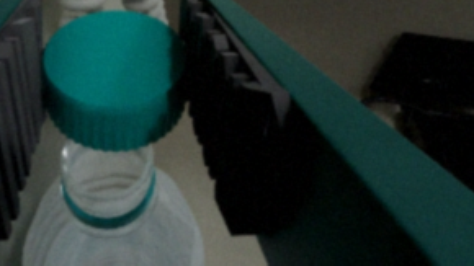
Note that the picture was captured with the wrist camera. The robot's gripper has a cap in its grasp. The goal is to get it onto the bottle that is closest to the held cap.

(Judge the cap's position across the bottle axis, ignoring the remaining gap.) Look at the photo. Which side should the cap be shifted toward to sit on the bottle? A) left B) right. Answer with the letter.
A
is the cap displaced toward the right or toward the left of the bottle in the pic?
toward the right
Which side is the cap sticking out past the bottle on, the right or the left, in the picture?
right
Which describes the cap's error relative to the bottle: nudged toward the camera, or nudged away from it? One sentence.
It's nudged toward the camera.
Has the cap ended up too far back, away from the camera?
No
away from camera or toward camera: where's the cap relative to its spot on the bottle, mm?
toward camera, 5 mm
